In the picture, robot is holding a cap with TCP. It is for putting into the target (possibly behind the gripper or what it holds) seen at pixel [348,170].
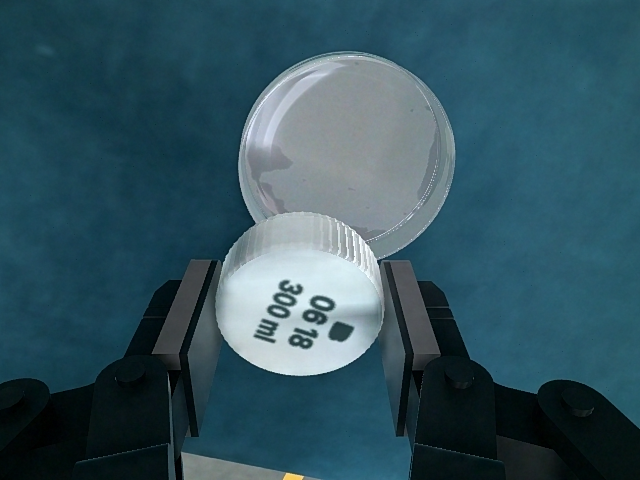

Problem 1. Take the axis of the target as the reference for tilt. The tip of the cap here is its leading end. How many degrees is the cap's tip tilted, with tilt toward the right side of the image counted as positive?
6°
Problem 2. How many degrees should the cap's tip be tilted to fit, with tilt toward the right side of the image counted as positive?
-6°
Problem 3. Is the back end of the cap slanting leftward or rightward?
It slants leftward.
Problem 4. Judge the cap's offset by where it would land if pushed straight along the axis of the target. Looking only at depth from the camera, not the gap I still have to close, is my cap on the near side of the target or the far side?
It's on the far side.
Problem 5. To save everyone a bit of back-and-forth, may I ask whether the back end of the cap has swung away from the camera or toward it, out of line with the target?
Away
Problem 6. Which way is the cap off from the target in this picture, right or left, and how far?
Left, 19.5 mm
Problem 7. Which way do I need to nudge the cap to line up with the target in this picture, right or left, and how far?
Right, 19.5 mm
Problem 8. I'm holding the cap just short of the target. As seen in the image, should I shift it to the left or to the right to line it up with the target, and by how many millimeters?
To the right, 19.5 mm
